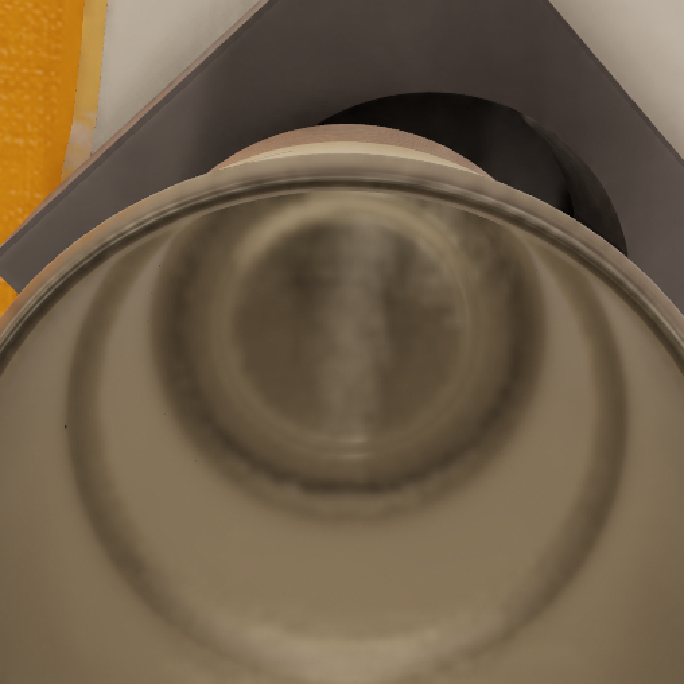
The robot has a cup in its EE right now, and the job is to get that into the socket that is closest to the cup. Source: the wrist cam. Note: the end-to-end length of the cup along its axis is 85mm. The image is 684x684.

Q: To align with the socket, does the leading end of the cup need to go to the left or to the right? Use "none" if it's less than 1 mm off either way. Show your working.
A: Leading end at (346, 325), socket at (425, 299)
Gap along the axis ≈ 4.7 mm
Pushed straight in, it lands at (344, 316)
Its miss has a component of 82.1 px to the left
Scale that way ≈ 5.8 px/mm
Offset = 82.1 / 5.8 = 14.2 mm
=> right

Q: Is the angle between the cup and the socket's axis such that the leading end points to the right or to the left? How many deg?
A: right, 4°

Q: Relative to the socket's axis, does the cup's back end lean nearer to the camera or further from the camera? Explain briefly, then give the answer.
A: If it were straight, the cup would be seen about 19° from end-on
It's seen about 16° from end-on
Its back end leans 19 - 16 = 3° nearer to the camera, so its leading end points further from the camera
=> nearer

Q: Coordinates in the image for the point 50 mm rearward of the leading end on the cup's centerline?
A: (344, 438)

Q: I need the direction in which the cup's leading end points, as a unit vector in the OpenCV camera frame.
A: [0.02, -0.14, 0.99]

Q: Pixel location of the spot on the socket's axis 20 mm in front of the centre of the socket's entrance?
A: (444, 337)
